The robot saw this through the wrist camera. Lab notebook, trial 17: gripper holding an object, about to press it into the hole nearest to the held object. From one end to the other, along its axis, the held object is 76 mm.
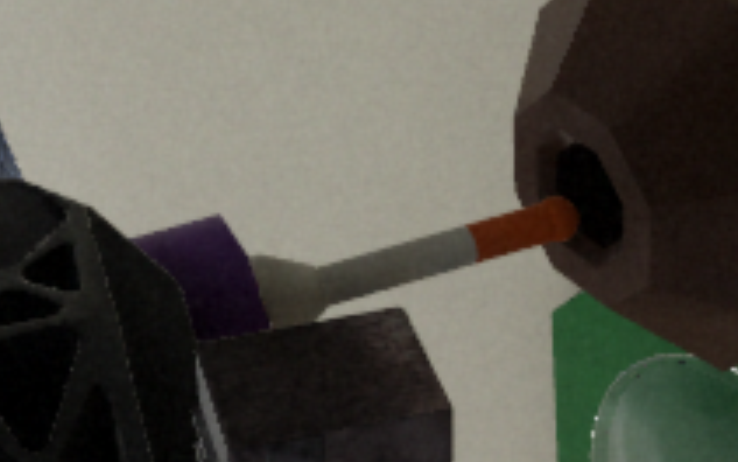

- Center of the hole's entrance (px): (579, 199)
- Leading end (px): (576, 213)
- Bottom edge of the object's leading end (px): (583, 234)
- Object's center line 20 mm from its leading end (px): (394, 266)
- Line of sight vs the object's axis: 67°
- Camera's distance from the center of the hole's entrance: 21.3 cm
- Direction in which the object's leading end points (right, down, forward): [0.94, -0.24, 0.25]
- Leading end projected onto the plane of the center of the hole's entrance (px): (598, 204)
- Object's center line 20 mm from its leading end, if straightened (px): (412, 283)
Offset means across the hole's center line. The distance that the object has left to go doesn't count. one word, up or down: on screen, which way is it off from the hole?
down
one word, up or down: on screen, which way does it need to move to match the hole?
up
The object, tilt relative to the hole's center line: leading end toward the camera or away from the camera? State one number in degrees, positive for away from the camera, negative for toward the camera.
-8
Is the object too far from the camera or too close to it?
Too close to the camera, by 3 mm.
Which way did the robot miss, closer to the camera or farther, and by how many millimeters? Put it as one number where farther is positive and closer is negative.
-3 mm
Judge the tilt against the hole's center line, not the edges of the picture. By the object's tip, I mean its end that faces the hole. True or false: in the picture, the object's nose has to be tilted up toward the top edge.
True
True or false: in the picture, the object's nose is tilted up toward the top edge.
False
